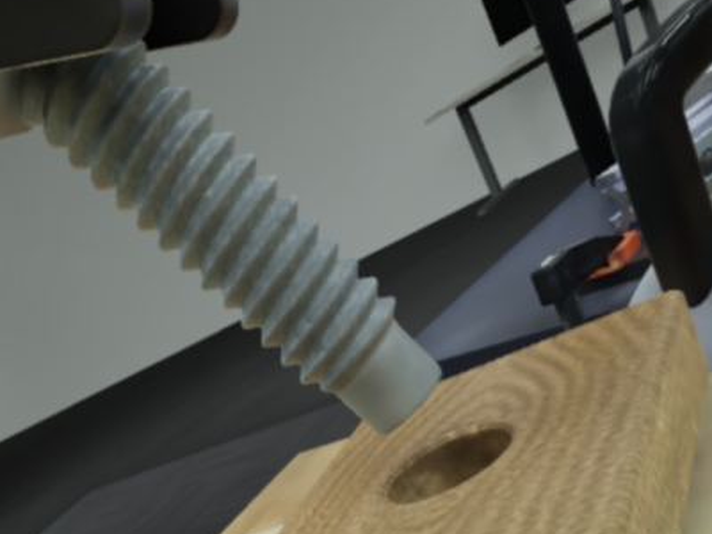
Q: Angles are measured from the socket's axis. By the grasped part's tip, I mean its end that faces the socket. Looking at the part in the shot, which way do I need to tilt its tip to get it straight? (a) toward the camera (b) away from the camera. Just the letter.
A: b
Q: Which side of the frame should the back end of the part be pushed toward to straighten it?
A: Right
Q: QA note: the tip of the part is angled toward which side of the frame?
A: Right
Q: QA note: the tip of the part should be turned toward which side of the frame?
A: Left
